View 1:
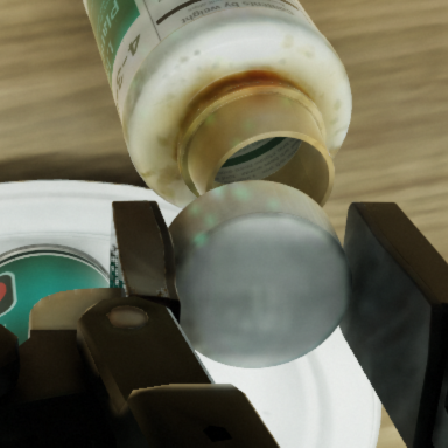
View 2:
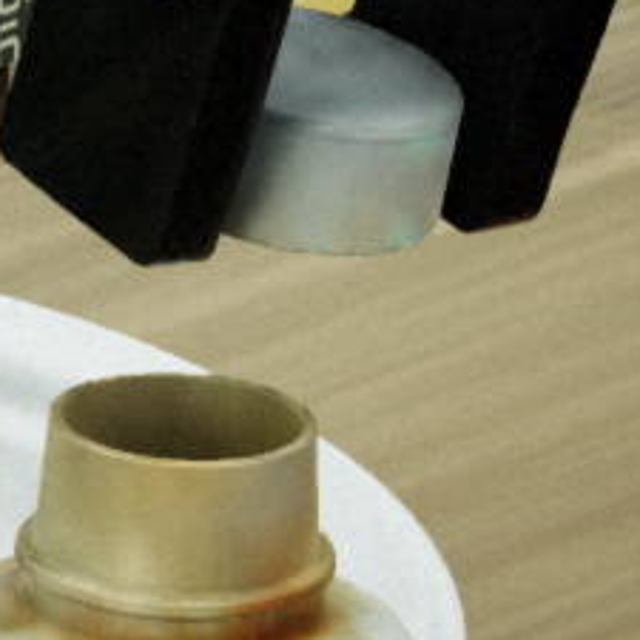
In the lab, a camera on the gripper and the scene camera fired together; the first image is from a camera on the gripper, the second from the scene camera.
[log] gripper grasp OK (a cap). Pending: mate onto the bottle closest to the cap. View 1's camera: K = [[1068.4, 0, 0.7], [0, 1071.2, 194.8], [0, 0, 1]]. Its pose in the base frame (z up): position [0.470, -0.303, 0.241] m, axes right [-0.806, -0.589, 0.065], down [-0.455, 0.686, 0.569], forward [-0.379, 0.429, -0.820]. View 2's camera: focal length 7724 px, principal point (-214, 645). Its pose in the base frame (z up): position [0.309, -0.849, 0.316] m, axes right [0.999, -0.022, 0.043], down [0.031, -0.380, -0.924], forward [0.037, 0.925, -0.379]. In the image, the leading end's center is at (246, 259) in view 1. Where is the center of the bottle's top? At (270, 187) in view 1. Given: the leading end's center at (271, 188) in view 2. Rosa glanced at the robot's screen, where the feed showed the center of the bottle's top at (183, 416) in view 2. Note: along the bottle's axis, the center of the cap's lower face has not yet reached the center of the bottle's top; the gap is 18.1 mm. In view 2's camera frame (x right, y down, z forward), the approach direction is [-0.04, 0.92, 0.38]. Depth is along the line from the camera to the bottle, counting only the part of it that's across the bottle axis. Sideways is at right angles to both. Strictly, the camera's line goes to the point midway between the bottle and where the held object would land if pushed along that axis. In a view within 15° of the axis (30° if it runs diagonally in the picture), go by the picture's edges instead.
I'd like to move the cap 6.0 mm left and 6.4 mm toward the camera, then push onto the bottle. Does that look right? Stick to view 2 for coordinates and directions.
No. Swing the cap's rear end 10° left and 4° away from the camera, pivoting on its leading end. Then make that move, and slide it straight on.
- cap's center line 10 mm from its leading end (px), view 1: (259, 291)
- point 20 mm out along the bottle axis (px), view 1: (305, 260)
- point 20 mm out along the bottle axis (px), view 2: (198, 186)
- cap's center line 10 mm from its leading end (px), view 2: (300, 78)
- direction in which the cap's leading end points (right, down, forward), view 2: [-0.20, 0.87, 0.44]
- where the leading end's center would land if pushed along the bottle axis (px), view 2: (257, 394)
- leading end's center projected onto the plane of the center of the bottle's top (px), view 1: (219, 193)
